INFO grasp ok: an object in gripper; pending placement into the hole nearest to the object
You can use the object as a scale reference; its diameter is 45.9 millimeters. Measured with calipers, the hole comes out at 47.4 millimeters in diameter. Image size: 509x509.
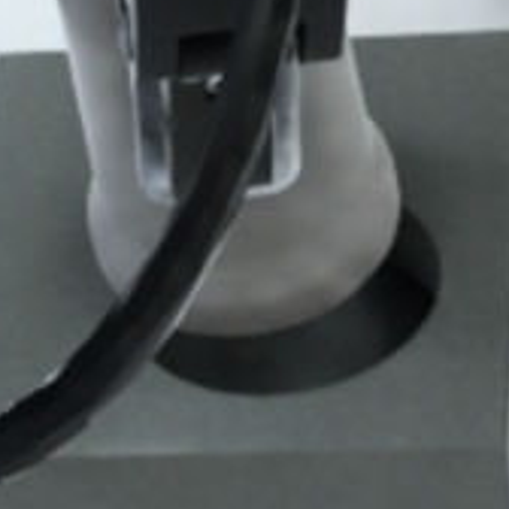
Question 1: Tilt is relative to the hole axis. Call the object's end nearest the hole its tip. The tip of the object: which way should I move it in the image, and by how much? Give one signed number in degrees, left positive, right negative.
2°
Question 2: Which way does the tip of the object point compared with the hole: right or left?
Right
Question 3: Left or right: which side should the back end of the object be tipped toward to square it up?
Right
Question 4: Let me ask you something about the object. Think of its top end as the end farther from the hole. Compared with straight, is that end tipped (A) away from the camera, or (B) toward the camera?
B
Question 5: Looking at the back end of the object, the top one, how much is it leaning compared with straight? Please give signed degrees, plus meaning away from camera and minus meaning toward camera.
-6°
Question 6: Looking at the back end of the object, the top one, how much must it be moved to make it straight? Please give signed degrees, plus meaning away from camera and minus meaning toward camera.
+6°
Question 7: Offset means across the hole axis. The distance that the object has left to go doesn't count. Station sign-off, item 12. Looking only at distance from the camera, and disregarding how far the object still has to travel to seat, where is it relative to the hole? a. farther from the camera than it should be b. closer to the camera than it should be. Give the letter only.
a
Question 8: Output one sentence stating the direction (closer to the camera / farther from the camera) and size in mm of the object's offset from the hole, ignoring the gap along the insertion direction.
The object is 8.6 mm farther from the camera.
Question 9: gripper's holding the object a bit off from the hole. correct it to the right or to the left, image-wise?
to the right
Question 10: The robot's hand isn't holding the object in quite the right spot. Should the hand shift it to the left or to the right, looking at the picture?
It should shift it to the right.
